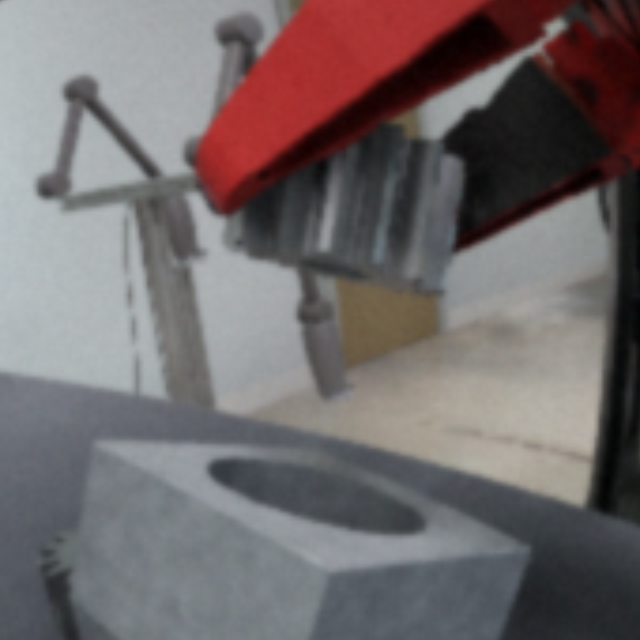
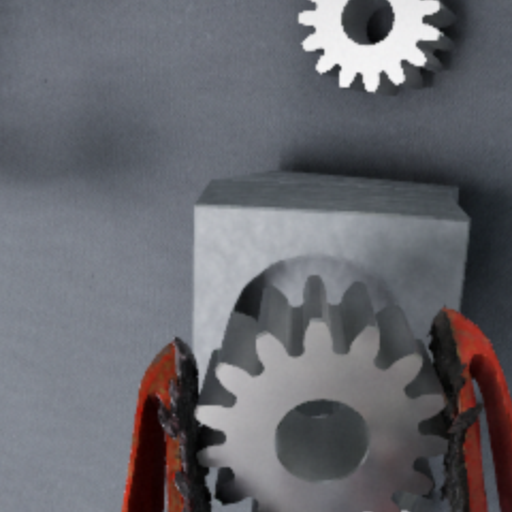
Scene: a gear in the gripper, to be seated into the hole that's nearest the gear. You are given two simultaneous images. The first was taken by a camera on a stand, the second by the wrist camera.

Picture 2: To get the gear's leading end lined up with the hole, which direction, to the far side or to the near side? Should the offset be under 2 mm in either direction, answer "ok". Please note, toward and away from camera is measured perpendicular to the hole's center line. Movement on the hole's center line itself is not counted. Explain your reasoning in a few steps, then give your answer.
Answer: Picture 2: leading end at (319, 380), hole at (315, 338)
Picture 1: leading end at (333, 269), hole at (317, 492)
Let g be the gap along the axis, d the offset away from picture 2's camera, and s the offset to the right in picture 2
s ≈ 0.6 mm
In picture 2 it looks 8.1 mm out along the axis: 0.38 g + 0.93 d = 8.1
In picture 1 it looks 41.8 mm out along the axis: 0.98 g - 0.12 d + 0.18 s = 41.8
Solving: g = 41.5 mm, d = -8.3 mm
Final answer: far side

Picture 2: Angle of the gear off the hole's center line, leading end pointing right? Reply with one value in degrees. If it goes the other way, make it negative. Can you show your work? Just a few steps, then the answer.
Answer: Leading end at (319, 380)
20 mm back along its center line: (321, 428)
If it were straight, that would be at (320, 431)
The difference has a component of 1.6 px right
At about 5.95 px/mm, that's 1.6 / 5.95 = 0.3 mm
Its back end leans asin(0.3 / 20) = 1° that way, so its leading end points left
Final answer: -1
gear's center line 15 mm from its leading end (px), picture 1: (346, 194)
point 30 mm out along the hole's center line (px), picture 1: (354, 337)
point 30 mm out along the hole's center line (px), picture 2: (316, 392)
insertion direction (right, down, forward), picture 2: [0.04, -0.30, 0.95]
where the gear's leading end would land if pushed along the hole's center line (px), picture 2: (317, 307)
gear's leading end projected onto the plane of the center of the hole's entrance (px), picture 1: (288, 478)
